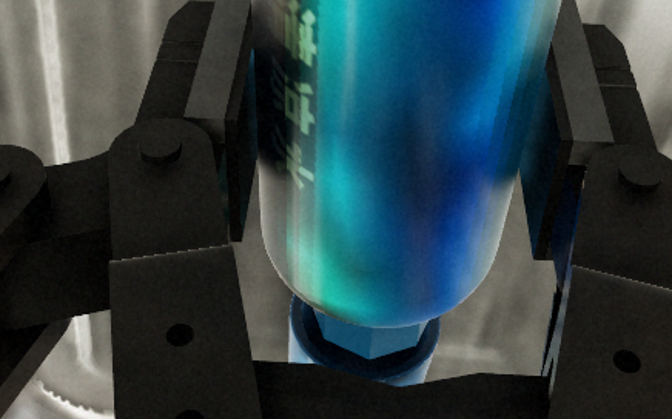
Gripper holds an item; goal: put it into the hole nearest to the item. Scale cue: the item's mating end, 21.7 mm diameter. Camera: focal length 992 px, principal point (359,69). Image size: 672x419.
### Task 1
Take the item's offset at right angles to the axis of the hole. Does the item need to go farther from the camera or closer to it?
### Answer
Farther from the camera, by 1.6 mm.

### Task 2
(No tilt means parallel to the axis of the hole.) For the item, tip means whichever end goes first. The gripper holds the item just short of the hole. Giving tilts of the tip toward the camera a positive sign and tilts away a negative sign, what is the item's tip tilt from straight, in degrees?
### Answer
-7°

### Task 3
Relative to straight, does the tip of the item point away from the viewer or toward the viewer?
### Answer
away

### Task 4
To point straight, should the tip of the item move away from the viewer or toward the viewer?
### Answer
toward

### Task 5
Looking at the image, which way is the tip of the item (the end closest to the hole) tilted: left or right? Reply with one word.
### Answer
right

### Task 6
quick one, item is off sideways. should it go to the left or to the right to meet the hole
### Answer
to the left
